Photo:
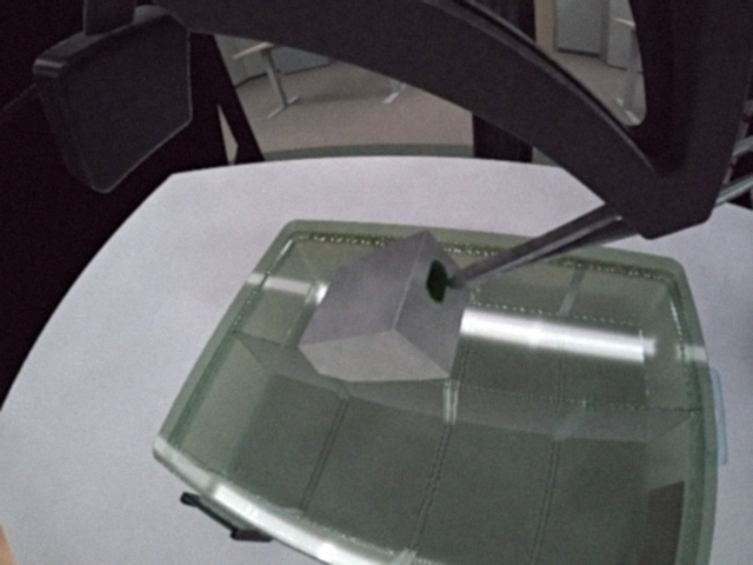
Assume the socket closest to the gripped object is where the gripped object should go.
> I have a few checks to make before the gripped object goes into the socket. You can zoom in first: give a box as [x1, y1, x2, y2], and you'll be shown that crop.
[400, 220, 550, 370]
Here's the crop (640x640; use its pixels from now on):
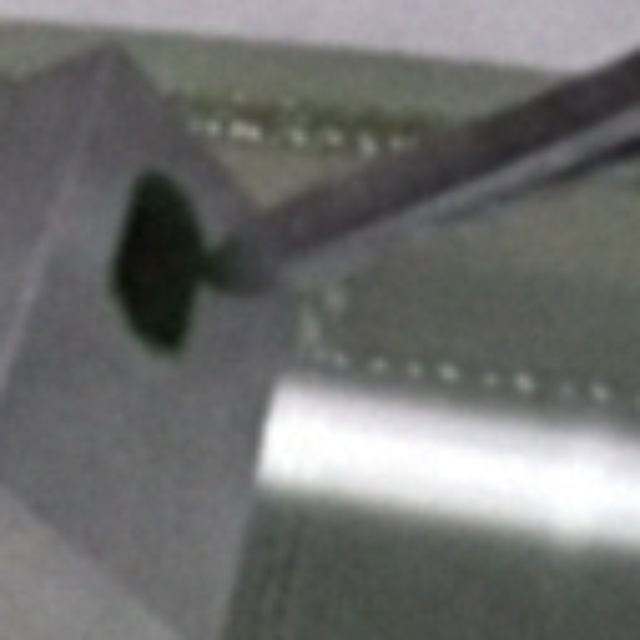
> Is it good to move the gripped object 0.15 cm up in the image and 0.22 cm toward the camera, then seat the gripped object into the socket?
Not yet. Tilt the gripped object's rear end 4 deg down in the image and 3 deg away from the camera, pivoting on its leading end. Then make that move, and slide it straight in.
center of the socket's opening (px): (160, 260)
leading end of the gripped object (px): (204, 274)
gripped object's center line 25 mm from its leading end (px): (585, 130)
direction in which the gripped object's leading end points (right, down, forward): [-0.63, 0.28, 0.73]
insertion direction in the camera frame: [-0.68, 0.23, 0.69]
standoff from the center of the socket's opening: 0.13 cm
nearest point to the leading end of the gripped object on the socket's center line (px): (178, 255)
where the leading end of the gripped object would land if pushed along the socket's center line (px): (187, 279)
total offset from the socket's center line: 0.26 cm
